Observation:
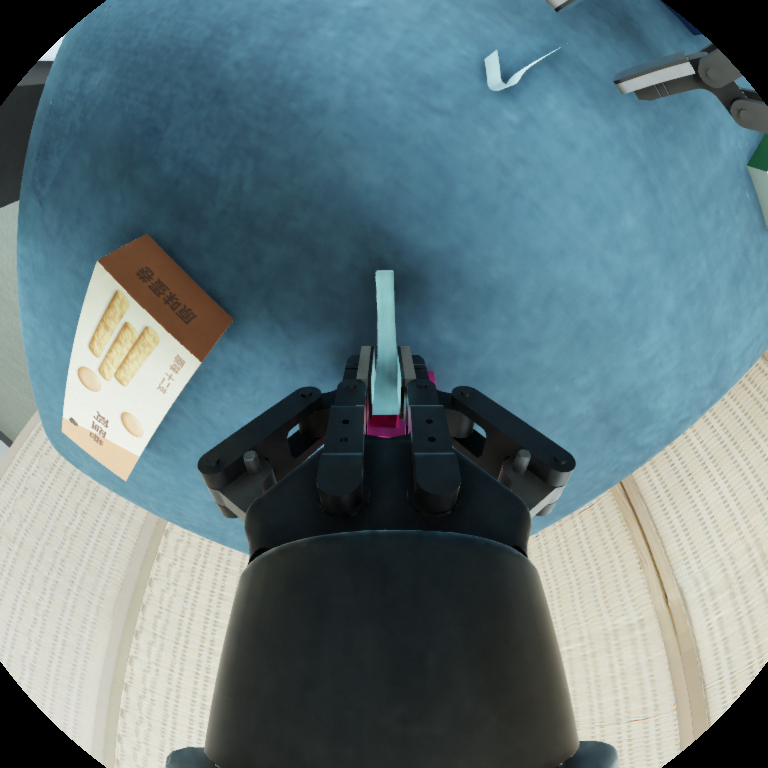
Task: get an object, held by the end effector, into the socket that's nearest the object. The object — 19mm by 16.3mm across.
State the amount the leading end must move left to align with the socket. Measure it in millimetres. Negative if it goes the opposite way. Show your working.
Leading end at (384, 406), socket at (384, 414)
Gap along the axis ≈ 4.4 mm
Pushed straight in, it lands at (383, 412)
Its miss has a component of 0.8 px left
Scale that way ≈ 1.72 px/mm
Offset = 0.8 / 1.72 = 0.5 mm
So: -0.5

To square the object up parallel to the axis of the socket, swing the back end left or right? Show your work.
Leading end at (384, 406)
50 mm back along its center line: (382, 320)
If it were straight, that would be at (390, 331)
The difference has a component of 9.5 px left
At about 1.99 px/mm, that's 9.5 / 1.99 = 4.8 mm
Its back end leans asin(4.8 / 50) = 6° that way, so its leading end points right
So: Right

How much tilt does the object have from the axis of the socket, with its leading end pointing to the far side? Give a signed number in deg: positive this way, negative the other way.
-16

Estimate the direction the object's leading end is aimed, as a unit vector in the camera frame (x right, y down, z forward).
[0.02, 0.92, 0.39]

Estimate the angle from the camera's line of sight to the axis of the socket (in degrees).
46°
